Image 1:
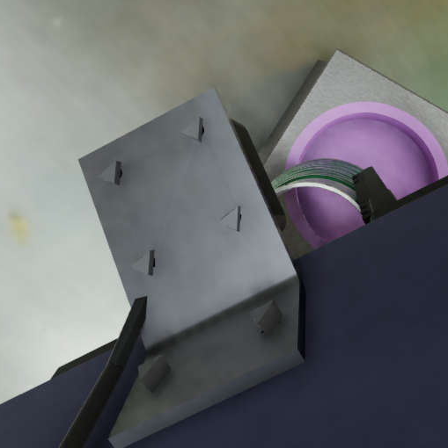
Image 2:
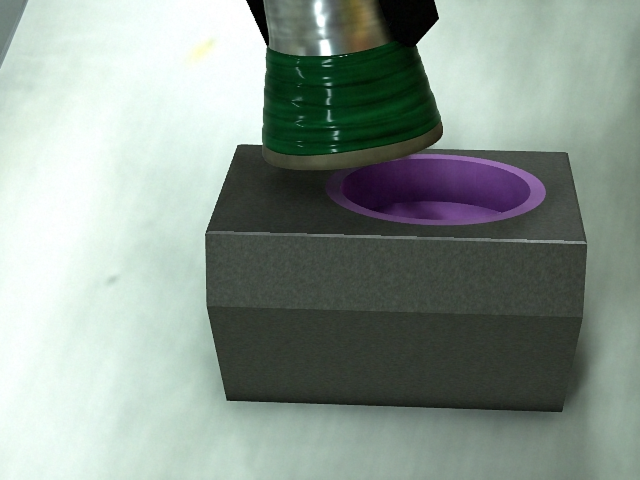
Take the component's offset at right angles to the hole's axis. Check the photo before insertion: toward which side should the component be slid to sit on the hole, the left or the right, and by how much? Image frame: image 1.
The right, 17.1 mm
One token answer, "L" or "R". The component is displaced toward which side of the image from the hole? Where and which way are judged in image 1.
L
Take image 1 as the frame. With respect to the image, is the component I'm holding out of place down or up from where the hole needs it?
down
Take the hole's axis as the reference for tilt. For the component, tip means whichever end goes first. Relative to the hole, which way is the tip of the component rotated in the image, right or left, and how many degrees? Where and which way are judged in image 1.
Right, 6 degrees
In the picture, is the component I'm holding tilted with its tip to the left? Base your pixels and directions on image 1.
No
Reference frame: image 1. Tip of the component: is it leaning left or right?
Right.
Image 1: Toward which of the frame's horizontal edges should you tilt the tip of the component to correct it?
Toward the bottom edge
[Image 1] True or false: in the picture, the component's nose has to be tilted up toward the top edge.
False
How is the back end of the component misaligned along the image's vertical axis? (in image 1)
Tilted down
